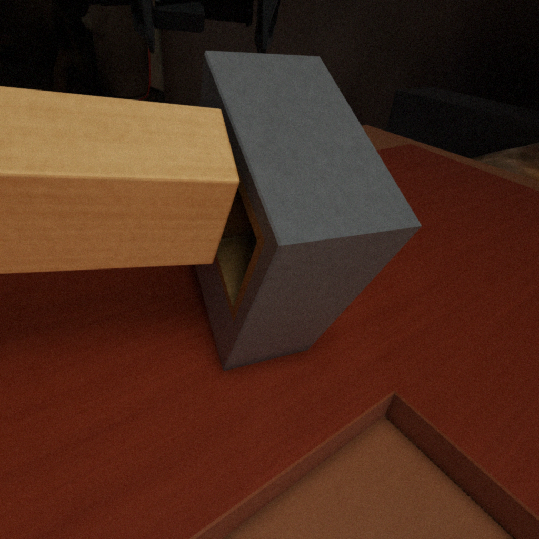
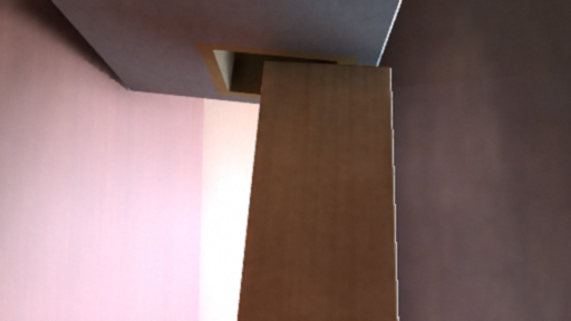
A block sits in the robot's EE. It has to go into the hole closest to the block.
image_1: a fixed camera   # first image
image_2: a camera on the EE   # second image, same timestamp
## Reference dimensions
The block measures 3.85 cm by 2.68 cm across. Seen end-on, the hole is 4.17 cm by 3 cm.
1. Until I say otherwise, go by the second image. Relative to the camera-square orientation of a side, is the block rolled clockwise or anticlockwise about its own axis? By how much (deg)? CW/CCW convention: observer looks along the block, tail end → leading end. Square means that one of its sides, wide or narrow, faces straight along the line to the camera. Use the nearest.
3° clockwise
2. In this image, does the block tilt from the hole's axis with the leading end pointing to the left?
yes
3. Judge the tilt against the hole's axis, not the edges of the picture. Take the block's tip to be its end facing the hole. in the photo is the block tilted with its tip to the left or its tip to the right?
left
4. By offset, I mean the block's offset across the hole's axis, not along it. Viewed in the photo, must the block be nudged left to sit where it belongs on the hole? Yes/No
Yes
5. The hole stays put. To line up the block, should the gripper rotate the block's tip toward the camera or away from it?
Rotate the tip 5° toward the camera.
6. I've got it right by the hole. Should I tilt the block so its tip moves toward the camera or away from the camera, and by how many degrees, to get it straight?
Tip toward the camera, 5°
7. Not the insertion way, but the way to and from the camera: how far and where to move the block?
7.8 mm farther from the camera
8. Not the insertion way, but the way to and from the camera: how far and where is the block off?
7.8 mm too close to the camera
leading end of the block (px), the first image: (217, 192)
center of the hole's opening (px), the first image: (230, 240)
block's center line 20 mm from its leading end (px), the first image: (147, 191)
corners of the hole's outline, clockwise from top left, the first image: (228, 160), (257, 241), (232, 308), (212, 240)
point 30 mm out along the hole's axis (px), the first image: (135, 253)
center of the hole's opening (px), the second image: (278, 78)
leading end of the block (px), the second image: (324, 86)
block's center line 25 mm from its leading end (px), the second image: (321, 155)
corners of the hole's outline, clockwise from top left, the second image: (212, 49), (341, 61), (333, 102), (228, 91)
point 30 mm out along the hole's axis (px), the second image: (266, 158)
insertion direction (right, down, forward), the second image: [0.13, -0.95, 0.28]
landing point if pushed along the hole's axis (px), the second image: (325, 73)
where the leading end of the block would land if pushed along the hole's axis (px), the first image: (233, 191)
